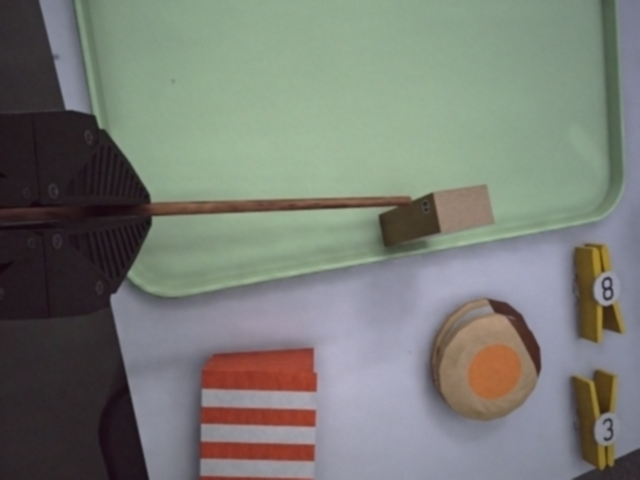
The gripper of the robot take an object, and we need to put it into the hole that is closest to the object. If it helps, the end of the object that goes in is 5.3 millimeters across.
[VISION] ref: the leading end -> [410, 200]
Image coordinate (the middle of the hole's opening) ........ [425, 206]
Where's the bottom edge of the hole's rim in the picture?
[426, 212]
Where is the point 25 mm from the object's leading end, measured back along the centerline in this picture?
[365, 202]
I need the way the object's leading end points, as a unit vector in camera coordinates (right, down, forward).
[0.95, -0.06, 0.32]
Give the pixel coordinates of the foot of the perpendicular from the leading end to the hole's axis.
[403, 210]
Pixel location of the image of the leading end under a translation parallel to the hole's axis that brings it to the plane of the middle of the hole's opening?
[433, 197]
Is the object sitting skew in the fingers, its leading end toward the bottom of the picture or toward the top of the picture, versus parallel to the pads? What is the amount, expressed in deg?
0 deg
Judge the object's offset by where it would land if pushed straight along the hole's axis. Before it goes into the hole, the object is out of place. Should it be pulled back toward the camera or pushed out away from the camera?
Pushed out
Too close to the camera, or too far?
Too close.
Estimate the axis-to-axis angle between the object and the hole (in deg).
6 deg
